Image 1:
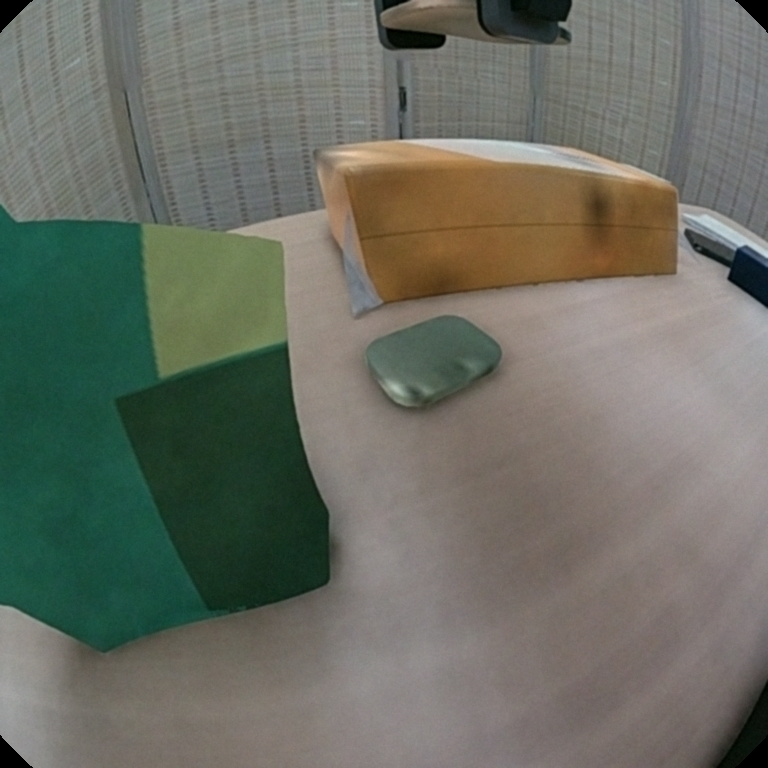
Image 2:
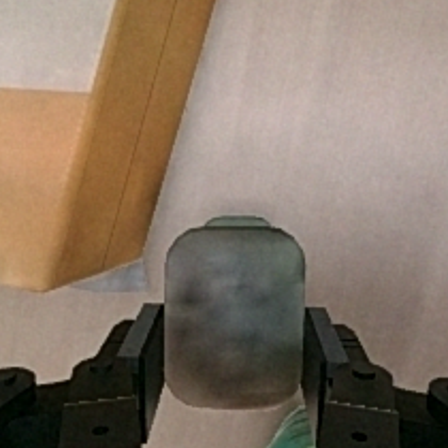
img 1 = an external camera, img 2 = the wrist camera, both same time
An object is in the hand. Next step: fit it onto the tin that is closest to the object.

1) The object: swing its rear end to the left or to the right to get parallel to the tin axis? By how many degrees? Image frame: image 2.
left, 1°

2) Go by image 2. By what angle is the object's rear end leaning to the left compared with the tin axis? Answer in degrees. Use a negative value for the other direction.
-1

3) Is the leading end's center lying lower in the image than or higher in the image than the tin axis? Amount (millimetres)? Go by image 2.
higher, 12.7 mm

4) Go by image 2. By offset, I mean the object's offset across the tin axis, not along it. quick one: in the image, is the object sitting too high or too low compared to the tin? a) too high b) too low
a
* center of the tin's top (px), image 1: (434, 349)
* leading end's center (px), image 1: (479, 28)
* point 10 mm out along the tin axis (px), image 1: (435, 329)
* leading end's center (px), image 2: (233, 316)
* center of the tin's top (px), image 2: (236, 268)
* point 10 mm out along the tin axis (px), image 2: (236, 273)
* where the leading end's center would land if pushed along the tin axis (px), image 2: (240, 244)
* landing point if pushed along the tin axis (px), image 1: (461, 341)

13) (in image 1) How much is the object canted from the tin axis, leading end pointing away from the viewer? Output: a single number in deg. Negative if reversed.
+1
